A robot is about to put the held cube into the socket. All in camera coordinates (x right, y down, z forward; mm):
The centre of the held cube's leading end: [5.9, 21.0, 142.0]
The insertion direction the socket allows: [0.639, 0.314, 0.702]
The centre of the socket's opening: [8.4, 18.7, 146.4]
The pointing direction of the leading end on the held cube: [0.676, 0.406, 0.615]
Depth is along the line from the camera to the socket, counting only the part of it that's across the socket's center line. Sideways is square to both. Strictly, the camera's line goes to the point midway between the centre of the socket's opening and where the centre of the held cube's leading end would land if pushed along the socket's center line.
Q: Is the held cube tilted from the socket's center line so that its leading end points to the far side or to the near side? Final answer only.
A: near side
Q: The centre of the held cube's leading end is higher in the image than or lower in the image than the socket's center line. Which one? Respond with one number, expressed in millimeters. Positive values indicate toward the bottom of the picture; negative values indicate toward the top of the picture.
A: 3.5
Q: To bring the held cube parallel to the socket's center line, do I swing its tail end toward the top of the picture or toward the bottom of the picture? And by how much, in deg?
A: down, 5°
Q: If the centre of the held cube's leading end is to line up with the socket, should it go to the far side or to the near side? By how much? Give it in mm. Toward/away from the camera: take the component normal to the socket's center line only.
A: far side, 1.7 mm
